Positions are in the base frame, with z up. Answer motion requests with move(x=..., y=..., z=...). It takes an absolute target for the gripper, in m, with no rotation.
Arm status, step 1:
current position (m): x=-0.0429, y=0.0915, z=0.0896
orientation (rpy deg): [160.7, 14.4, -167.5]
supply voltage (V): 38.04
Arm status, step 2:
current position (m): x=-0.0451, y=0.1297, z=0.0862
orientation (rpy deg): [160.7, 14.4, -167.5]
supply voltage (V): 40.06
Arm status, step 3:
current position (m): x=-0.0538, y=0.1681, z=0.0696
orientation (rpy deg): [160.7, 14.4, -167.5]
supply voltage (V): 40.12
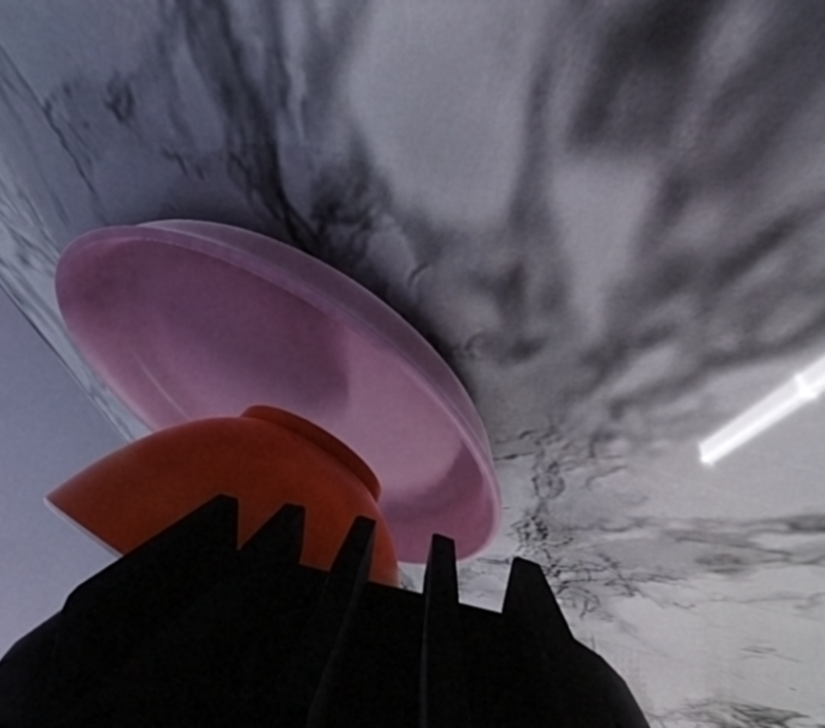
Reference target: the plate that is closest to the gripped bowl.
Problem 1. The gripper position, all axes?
x=-0.0538, y=0.1681, z=0.0696
